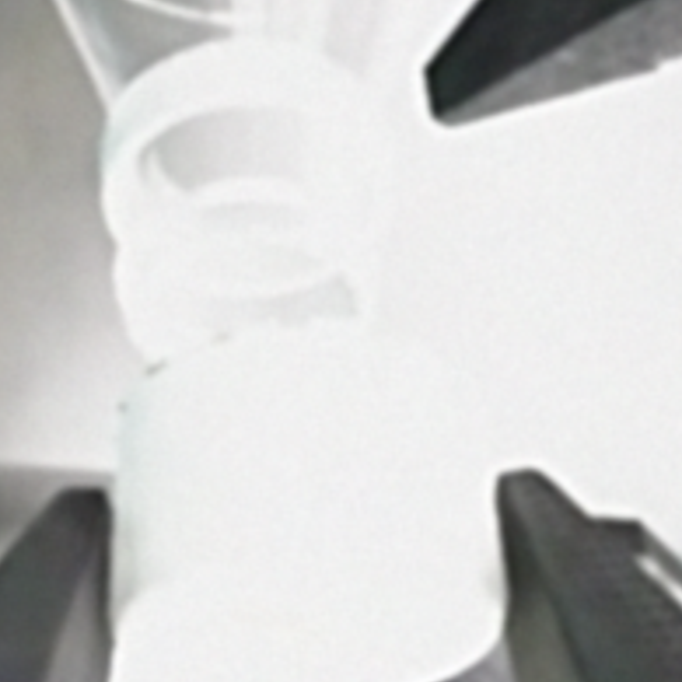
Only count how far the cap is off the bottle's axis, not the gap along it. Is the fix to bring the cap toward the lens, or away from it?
Away from the lens, 9.5 mm.
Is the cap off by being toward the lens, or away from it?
Toward the lens, 9.5 mm.
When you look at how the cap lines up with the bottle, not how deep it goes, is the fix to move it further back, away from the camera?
Yes
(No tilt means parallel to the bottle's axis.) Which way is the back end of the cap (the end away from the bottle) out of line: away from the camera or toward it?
Away from the camera
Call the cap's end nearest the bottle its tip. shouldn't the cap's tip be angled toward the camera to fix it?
no
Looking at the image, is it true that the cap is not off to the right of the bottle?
No
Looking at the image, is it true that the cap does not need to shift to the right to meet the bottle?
Yes
